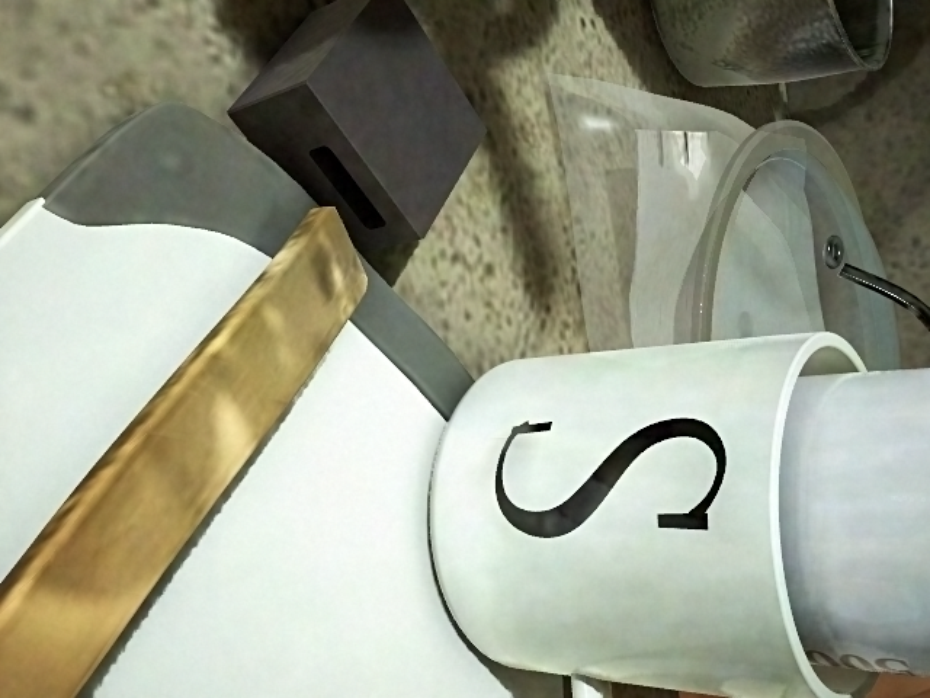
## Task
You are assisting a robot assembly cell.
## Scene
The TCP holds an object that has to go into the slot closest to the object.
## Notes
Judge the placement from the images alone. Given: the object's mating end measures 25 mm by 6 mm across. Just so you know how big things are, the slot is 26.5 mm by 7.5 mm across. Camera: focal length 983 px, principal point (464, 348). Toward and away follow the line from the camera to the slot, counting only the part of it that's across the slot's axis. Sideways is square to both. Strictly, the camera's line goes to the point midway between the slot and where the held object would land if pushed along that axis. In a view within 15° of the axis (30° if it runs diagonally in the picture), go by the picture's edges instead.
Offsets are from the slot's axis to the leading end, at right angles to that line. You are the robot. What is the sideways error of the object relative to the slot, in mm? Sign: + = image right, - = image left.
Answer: +6.8 mm
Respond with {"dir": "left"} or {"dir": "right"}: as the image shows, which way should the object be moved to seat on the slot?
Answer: {"dir": "left"}
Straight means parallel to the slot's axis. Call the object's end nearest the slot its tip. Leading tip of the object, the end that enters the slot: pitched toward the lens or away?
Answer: Away
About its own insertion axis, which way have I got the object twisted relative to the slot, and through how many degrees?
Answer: Clockwise, through 8 degrees.
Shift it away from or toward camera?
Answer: Toward
